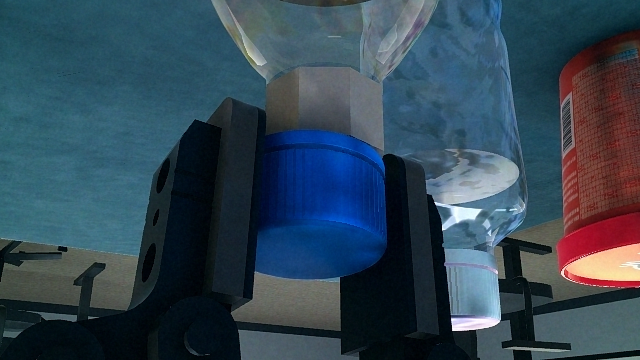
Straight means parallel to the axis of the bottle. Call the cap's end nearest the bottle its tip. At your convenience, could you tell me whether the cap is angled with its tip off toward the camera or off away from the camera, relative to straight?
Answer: Away
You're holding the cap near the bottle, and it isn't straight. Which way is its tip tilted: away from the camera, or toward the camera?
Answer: away
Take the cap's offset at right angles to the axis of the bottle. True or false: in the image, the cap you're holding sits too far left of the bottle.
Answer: True
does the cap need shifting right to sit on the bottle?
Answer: yes
